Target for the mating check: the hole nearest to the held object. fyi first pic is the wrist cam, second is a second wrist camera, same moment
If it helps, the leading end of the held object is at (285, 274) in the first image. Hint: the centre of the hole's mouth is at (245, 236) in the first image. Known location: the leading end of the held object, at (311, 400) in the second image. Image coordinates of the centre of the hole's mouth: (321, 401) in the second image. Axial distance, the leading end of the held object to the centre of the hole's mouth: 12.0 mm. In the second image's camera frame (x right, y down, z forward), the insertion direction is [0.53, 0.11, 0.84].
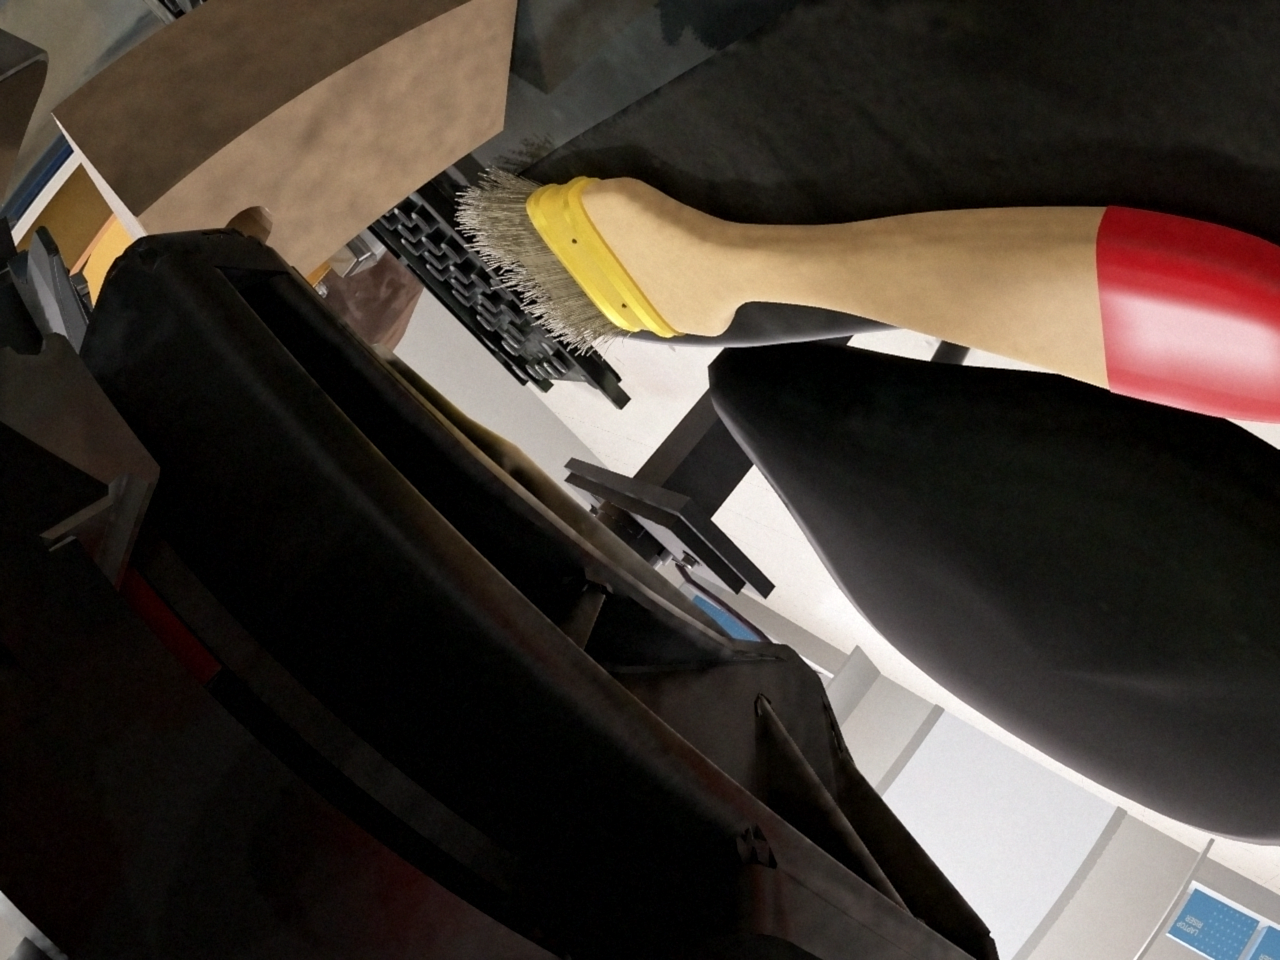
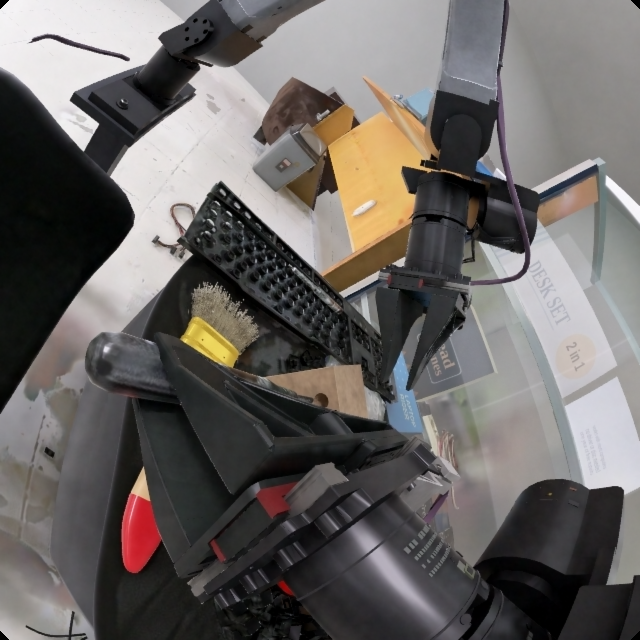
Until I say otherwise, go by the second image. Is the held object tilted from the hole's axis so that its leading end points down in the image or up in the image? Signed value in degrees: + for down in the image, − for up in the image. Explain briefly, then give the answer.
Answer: Leading end at (311, 400)
50 mm back along its center line: (264, 393)
If it were straight, that would be at (263, 409)
The difference has a component of 15.1 px up in the image
At about 1.69 px/mm, that's 15.1 / 1.69 = 8.9 mm
Its back end leans asin(8.9 / 50) = 10° that way, so its leading end points down in the image
Answer: 10
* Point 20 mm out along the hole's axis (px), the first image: (305, 294)
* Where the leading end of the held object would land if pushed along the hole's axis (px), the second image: (320, 398)
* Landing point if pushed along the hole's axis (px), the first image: (250, 241)

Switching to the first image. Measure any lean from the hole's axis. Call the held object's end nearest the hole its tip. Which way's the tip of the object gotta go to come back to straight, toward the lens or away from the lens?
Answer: Away

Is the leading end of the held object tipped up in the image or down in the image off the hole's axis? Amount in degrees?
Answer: Up, 4°

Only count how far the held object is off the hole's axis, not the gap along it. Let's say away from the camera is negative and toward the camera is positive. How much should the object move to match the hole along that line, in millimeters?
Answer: +2.4 mm

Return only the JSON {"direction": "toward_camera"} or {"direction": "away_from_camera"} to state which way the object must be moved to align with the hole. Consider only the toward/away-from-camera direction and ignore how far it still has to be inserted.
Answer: {"direction": "toward_camera"}
